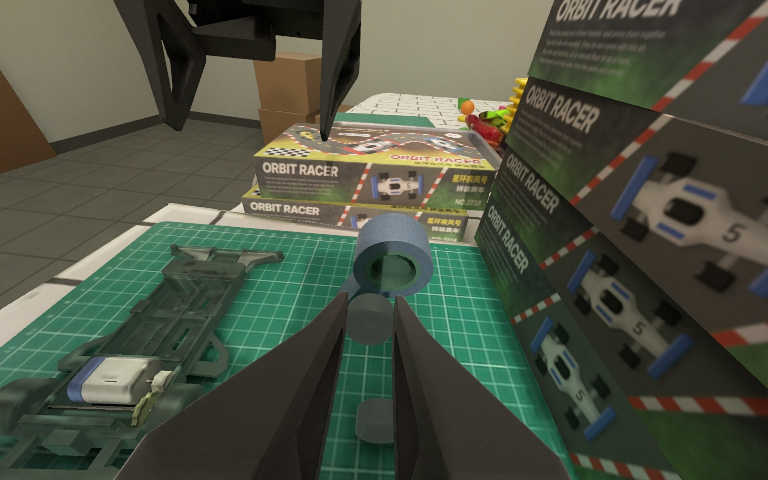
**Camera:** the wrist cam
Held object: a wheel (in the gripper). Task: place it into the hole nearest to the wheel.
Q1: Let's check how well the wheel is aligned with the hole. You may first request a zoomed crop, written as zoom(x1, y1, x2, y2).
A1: zoom(290, 230, 420, 360)
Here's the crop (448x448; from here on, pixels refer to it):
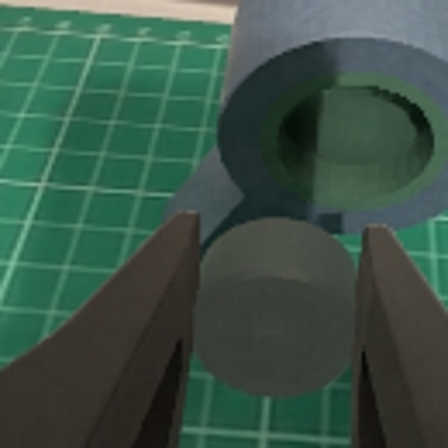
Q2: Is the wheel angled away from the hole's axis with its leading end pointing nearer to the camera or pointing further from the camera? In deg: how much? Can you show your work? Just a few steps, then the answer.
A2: If it were straight, the wheel would be seen about 52° from end-on
It's seen about 41° from end-on
Its back end leans 52 - 41 = 11° nearer to the camera, so its leading end points further from the camera
Final answer: 11 degrees further
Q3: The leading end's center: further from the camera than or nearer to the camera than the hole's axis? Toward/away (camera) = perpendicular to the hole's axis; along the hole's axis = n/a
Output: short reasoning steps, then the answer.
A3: Leading end at [279, 278], hole at [355, 145]
Gap along the axis ≈ 23.5 mm
Pushed straight in, it lands at [287, 153]
Its miss has a component of 9.7 px further from the camera
Scale that way ≈ 4.73 px/mm
Offset = 9.7 / 4.73 = 2.1 mm
Final answer: further
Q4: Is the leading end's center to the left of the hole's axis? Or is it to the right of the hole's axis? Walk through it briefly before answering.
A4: Leading end at [279, 278], hole at [355, 145]
Gap along the axis ≈ 23.5 mm
Pushed straight in, it lands at [287, 153]
Its miss has a component of 67.6 px to the left
Scale that way ≈ 6.58 px/mm
Offset = 67.6 / 6.58 = 10.3 mm
Final answer: left
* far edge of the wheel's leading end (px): [279, 339]
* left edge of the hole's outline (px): [276, 143]
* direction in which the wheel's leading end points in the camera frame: [0.01, -0.44, 0.90]
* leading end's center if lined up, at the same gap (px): [357, 270]
